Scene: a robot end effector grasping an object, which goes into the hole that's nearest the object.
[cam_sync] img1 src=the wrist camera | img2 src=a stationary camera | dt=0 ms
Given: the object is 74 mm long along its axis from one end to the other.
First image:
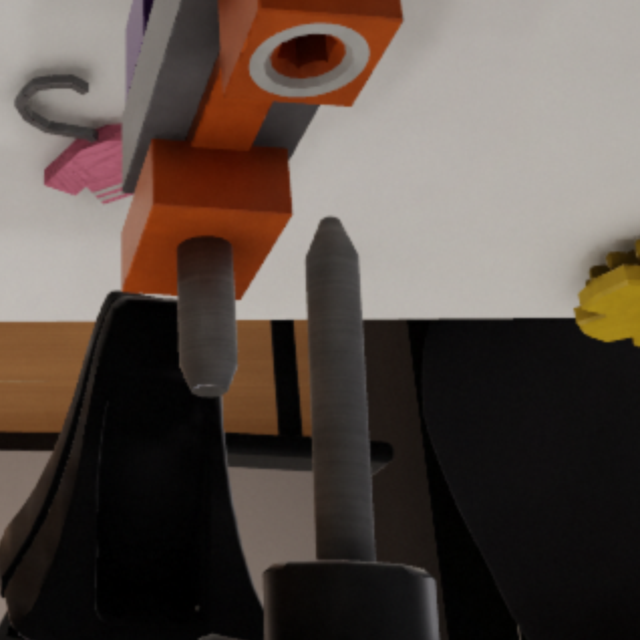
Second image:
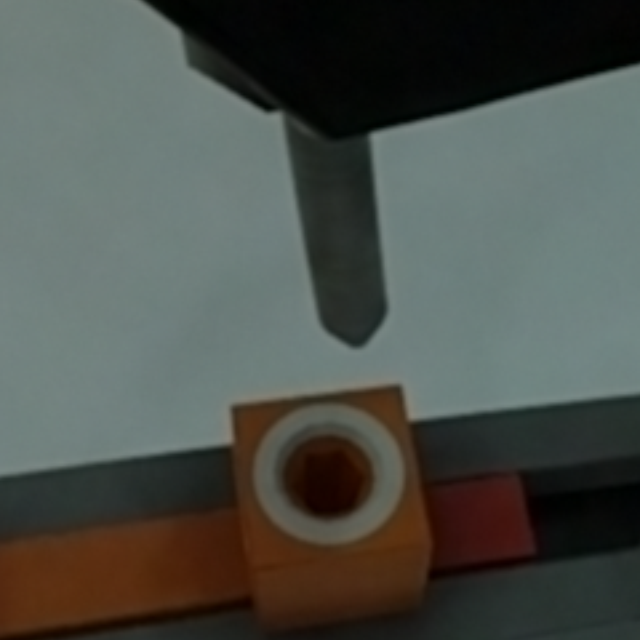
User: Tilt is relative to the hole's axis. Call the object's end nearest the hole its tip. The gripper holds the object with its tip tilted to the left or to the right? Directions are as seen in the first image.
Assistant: The tip is tilted to the right.
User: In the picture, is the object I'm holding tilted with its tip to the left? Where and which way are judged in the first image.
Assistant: No
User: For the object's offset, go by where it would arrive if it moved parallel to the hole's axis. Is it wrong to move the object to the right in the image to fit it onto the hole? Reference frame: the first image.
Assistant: Yes
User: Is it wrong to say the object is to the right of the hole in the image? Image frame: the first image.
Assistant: No
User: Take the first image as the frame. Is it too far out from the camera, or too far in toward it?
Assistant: Too far in toward the camera, 2 mm.
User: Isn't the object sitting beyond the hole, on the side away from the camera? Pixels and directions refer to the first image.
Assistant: No
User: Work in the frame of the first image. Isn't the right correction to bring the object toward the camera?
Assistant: No
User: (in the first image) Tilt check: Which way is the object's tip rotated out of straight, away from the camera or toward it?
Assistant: The tip is rotated 7° toward the camera.
